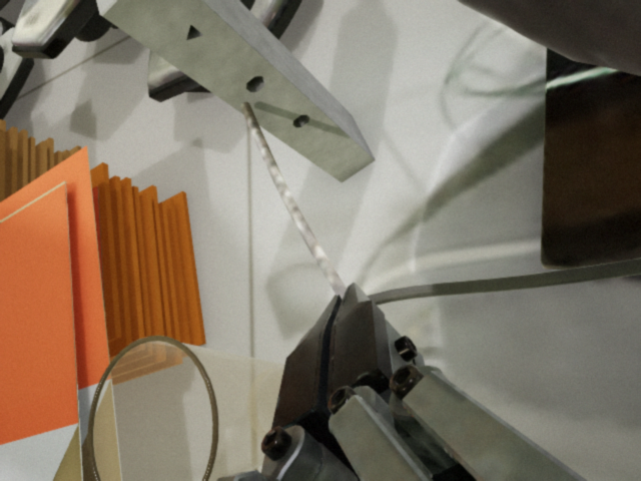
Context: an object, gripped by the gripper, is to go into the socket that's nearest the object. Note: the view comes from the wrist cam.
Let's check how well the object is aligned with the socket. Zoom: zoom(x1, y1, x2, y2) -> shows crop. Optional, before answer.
zoom(150, 60, 270, 180)
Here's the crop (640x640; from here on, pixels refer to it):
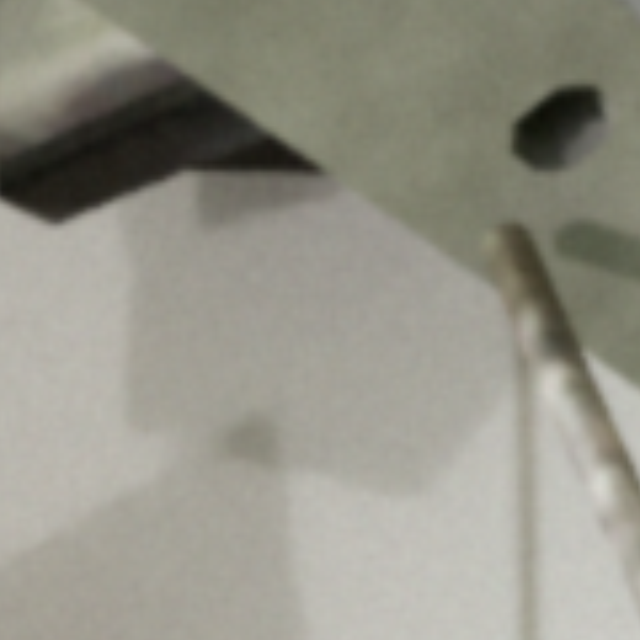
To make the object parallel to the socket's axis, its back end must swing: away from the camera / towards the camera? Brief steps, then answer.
If it were straight, the object would be seen about 47° from end-on
It's seen about 45° from end-on
Its back end leans 47 - 45 = 2° towards the camera, so its leading end points away from the camera
Answer: away
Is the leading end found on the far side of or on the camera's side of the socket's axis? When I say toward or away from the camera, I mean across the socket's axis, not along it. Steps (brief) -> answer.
Leading end at (503, 240), socket at (564, 129)
Gap along the axis ≈ 3.0 mm
Pushed straight in, it lands at (491, 210)
Its miss has a component of 47.6 px away from the camera
Scale that way ≈ 10.2 px/mm
Offset = 47.6 / 10.2 = 4.7 mm
Answer: far side
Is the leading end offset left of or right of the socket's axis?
left
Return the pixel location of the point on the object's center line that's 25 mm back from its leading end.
(636, 483)
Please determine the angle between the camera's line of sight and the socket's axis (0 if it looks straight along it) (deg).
46°
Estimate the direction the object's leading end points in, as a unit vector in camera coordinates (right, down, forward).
[-0.43, -0.79, 0.44]
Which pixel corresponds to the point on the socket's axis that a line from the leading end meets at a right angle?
(577, 159)
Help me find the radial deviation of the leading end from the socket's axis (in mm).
8.5 mm
